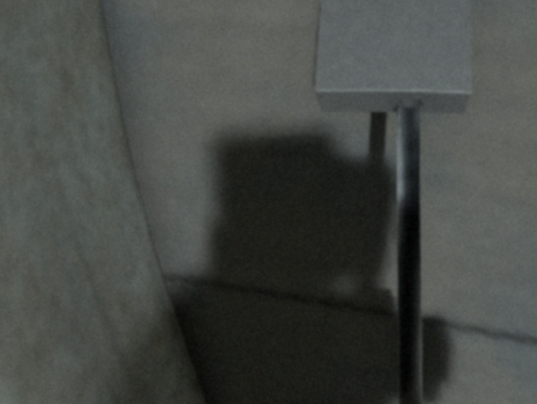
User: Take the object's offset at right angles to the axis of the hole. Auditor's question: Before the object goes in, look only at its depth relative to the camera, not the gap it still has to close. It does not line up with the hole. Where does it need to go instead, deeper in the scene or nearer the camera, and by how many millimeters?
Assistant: Deeper in the scene, 2.1 mm
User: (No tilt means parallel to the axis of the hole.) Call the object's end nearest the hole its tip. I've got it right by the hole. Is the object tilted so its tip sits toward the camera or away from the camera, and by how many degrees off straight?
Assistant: Tip toward the camera, 4°
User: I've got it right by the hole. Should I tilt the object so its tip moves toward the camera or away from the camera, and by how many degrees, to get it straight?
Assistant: Tip away from the camera, 4°
